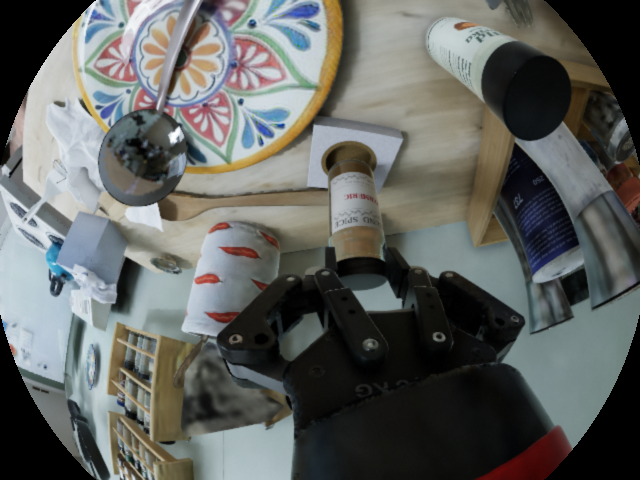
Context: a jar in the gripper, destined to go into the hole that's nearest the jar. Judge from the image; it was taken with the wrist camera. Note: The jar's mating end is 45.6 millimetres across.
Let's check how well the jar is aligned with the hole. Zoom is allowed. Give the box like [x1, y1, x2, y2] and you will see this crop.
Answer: [250, 100, 470, 320]
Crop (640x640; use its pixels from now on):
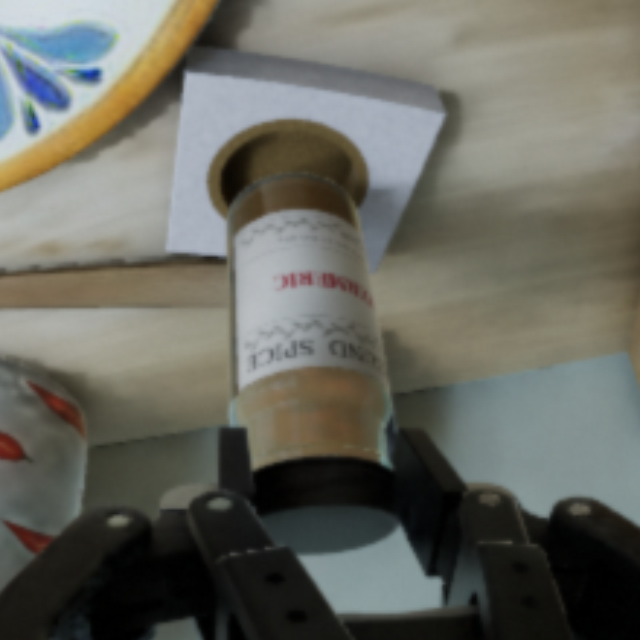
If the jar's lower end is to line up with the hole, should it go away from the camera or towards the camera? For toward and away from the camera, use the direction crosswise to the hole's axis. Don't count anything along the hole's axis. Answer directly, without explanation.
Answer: Towards
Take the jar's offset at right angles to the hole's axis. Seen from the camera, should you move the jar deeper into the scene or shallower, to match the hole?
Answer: Shallower
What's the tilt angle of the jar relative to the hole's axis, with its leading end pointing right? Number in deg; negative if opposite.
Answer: -1
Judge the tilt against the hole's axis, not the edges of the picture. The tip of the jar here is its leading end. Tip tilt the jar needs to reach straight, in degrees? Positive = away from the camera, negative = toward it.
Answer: +2°
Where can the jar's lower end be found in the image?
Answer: [291, 217]
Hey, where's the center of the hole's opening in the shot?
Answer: [288, 184]
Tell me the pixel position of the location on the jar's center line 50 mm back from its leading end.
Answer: [303, 334]
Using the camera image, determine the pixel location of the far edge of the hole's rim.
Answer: [292, 232]
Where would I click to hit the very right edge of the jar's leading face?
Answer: [355, 213]
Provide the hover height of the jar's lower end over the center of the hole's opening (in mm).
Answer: 7.3 mm
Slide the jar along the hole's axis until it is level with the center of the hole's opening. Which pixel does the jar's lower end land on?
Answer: [290, 204]
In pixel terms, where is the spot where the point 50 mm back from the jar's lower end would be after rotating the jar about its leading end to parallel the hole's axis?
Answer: [300, 332]
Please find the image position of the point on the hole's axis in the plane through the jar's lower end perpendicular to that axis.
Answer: [289, 198]
